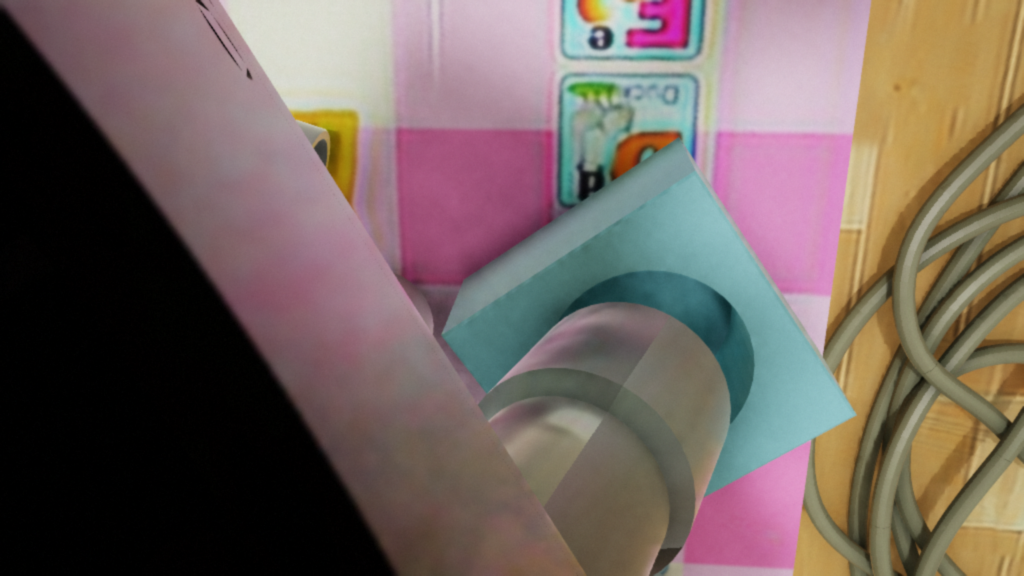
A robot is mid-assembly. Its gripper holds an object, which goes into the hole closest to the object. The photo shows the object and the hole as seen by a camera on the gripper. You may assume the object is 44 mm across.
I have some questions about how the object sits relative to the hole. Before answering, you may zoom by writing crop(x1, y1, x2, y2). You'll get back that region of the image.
crop(400, 80, 830, 510)
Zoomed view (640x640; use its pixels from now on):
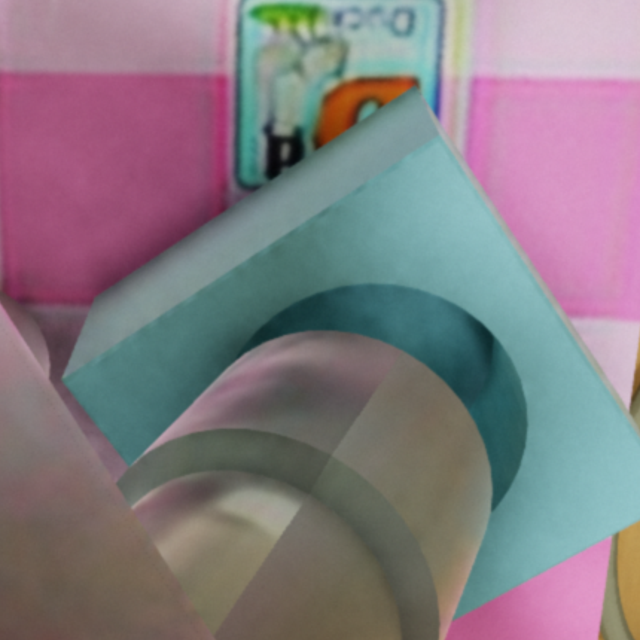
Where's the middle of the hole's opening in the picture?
(370, 429)
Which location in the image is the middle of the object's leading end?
(337, 475)
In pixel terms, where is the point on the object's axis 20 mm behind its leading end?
(296, 537)
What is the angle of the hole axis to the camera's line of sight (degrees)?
25
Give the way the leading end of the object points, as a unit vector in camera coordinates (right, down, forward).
[0.38, -0.30, 0.88]
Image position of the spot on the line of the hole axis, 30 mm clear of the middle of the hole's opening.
(383, 524)
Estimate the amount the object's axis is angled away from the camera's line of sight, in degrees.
29
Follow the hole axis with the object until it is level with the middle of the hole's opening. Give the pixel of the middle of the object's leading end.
(334, 434)
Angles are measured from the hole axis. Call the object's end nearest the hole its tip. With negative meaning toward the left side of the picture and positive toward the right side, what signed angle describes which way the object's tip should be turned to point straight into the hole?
-17°
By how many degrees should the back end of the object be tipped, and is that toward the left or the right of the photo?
17°, toward the right.
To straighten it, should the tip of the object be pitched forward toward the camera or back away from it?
The tip should be pitched forward toward the camera.
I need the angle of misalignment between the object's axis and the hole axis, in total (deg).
17
